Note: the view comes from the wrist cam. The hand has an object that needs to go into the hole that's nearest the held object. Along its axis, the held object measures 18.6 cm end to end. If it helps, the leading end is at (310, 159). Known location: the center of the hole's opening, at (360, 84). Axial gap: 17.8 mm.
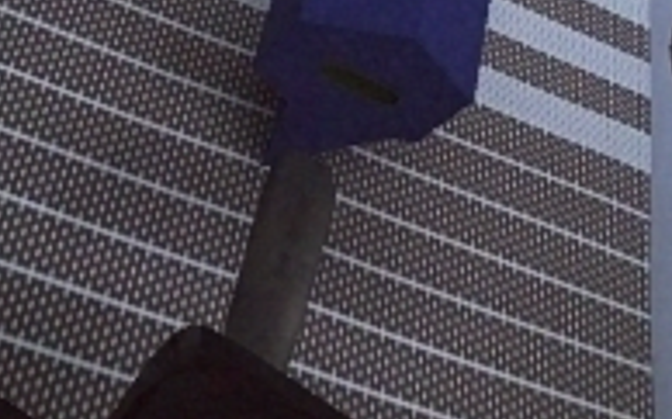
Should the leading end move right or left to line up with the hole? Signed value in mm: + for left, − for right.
-5.9
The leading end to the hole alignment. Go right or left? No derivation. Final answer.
Right
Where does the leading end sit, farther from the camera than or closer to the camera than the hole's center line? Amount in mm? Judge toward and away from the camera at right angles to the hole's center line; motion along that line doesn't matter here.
0.0 mm
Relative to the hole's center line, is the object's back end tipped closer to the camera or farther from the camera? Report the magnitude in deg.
29° closer
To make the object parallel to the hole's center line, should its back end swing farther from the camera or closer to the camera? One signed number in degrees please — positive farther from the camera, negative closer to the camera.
29
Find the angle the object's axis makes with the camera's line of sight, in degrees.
34
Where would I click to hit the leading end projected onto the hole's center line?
(341, 167)
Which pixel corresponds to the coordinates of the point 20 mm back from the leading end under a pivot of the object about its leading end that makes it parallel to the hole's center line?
(284, 261)
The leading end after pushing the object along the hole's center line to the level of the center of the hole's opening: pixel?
(330, 77)
